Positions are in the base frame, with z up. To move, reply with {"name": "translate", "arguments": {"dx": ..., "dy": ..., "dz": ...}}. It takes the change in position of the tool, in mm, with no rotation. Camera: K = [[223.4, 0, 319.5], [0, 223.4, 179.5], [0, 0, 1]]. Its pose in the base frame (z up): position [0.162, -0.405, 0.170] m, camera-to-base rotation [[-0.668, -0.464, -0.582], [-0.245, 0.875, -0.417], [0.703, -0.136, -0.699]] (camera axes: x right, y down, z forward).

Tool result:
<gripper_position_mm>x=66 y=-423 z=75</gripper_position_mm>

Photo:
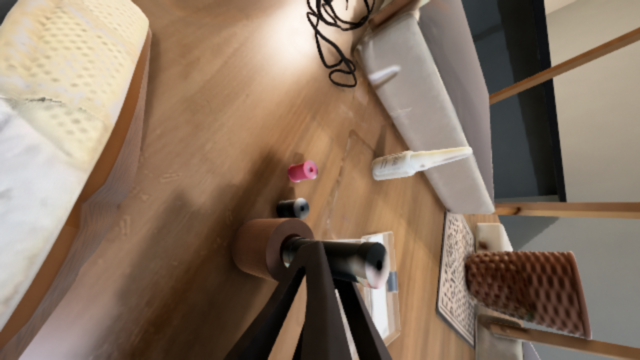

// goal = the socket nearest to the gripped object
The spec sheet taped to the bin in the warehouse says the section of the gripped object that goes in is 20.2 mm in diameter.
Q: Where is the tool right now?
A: x=66 y=-423 z=75
